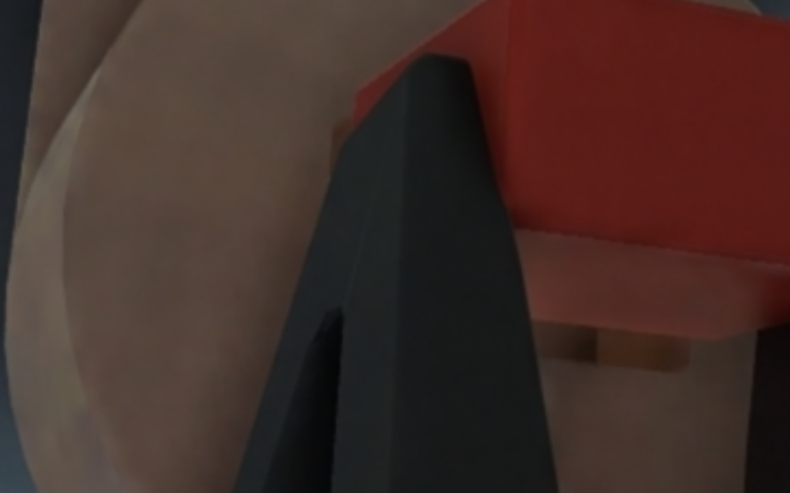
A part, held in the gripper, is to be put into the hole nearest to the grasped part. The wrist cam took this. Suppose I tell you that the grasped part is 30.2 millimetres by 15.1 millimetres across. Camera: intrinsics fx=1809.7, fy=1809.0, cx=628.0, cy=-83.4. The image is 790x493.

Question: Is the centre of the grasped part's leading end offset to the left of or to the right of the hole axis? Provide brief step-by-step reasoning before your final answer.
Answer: Leading end at (540, 217), hole at (515, 246)
Gap along the axis ≈ 17.8 mm
Pushed straight in, it lands at (448, 278)
Its miss has a component of 65.2 px to the left
Scale that way ≈ 11.48 px/mm
Offset = 65.2 / 11.48 = 5.7 mm
Answer: Left

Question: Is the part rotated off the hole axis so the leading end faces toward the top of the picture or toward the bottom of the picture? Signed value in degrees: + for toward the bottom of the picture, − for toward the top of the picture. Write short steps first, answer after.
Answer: Leading end at (540, 217)
30 mm back along its center line: (748, 127)
If it were straight, that would be at (748, 77)
The difference has a component of 49.3 px toward the bottom of the picture
At about 15.87 px/mm, that's 49.3 / 15.87 = 3.1 mm
Its back end leans asin(3.1 / 30) = 6° that way, so its leading end points toward the top of the picture
Answer: -6

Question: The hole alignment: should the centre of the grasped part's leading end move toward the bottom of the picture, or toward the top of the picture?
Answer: Up

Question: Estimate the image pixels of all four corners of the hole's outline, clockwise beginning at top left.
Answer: (333, 113), (688, 175), (690, 375), (315, 328)

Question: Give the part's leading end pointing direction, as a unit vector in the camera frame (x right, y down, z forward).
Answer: [-0.45, 0.31, 0.84]

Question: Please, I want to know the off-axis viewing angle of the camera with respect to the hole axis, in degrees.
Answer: 28 degrees

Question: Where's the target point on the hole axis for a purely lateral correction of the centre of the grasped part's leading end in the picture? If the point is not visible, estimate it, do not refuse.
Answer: (610, 183)
